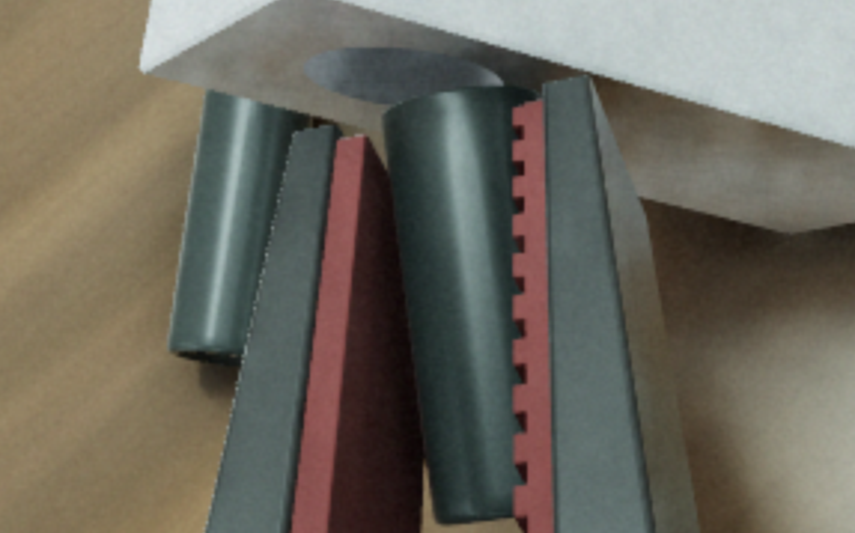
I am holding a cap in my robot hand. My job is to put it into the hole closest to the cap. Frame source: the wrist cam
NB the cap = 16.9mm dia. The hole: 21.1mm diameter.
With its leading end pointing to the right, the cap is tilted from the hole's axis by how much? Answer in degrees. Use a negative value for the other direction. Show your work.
Leading end at (460, 105)
30 mm back along its center line: (503, 424)
If it were straight, that would be at (436, 424)
The difference has a component of 67.3 px to the right
At about 10.66 px/mm, that's 67.3 / 10.66 = 6.3 mm
Its tail end leans asin(6.3 / 30) = 12° that way, so its leading end points to the left
=> -12
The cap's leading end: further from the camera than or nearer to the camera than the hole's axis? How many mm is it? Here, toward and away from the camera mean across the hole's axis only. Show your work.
Leading end at (460, 105), hole at (403, 79)
Gap along the axis ≈ 2.4 mm
Pushed straight in, it lands at (462, 83)
Its miss has a component of 1.7 px nearer to the camera
Scale that way ≈ 2.78 px/mm
Offset = 1.7 / 2.78 = 0.6 mm
=> 0.6 mm nearer
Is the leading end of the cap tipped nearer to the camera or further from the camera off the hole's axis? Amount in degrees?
2 deg nearer
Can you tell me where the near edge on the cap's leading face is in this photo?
(464, 85)
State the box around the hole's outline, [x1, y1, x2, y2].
[303, 46, 503, 108]
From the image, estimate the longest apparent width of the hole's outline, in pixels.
200
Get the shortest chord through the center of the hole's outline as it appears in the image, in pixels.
59
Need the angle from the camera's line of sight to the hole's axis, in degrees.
74
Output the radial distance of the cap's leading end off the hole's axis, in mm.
6.2
